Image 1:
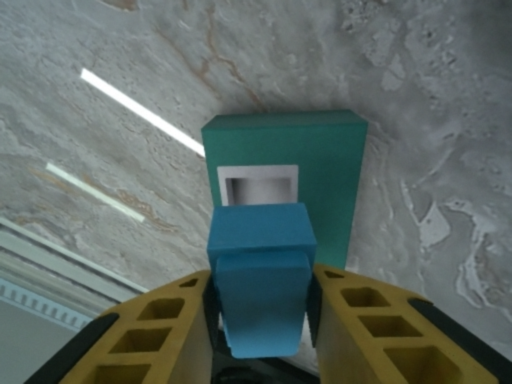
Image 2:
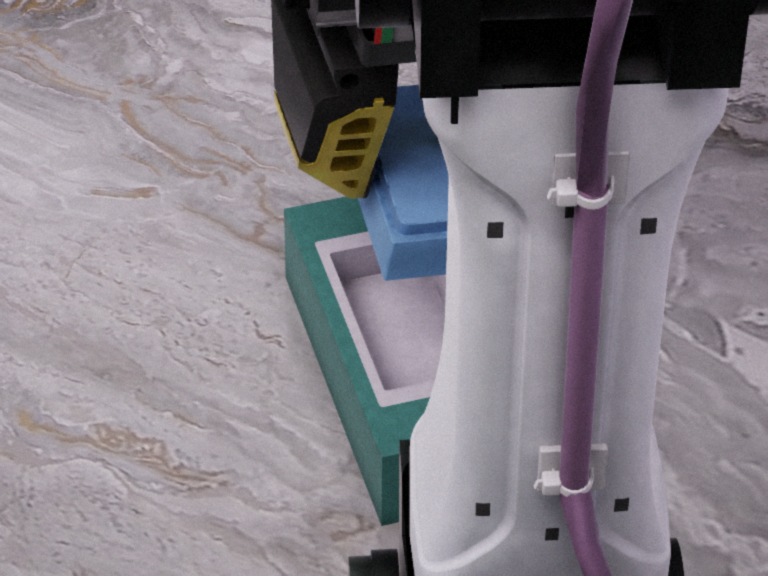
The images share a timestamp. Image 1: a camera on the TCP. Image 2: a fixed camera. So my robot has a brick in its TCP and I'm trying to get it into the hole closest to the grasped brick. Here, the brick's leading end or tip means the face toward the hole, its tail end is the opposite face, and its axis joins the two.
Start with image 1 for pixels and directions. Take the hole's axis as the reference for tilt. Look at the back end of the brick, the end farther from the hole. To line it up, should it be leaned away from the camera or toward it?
Toward it
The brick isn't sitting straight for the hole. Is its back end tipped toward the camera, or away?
Away
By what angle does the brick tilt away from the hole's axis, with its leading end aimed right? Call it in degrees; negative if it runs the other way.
-7
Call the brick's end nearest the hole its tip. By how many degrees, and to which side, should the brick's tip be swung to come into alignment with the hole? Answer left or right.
7 degrees, right
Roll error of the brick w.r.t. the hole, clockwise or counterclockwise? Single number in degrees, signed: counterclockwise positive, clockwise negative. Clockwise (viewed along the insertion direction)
-2
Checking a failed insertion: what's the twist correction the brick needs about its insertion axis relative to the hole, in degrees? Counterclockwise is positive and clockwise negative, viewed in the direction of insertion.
2°
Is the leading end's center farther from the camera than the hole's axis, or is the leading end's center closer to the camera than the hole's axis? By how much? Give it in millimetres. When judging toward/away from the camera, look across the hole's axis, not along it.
closer, 12 mm
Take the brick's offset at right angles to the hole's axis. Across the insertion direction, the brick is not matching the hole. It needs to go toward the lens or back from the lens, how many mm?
Back from the lens, 12 mm.
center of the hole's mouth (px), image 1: (260, 229)
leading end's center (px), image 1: (260, 263)
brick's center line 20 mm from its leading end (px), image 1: (263, 309)
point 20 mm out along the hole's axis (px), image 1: (258, 252)
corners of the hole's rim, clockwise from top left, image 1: (224, 178), (291, 176), (290, 270), (236, 269)
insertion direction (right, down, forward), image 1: [0.08, -0.48, 0.87]
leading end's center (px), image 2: (406, 201)
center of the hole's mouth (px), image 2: (406, 310)
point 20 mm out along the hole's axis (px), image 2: (406, 267)
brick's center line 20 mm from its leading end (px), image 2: (415, 161)
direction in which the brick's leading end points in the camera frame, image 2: [-0.14, 0.63, 0.76]
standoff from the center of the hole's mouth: 39 mm
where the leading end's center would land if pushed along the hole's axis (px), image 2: (405, 285)
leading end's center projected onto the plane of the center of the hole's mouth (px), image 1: (265, 212)
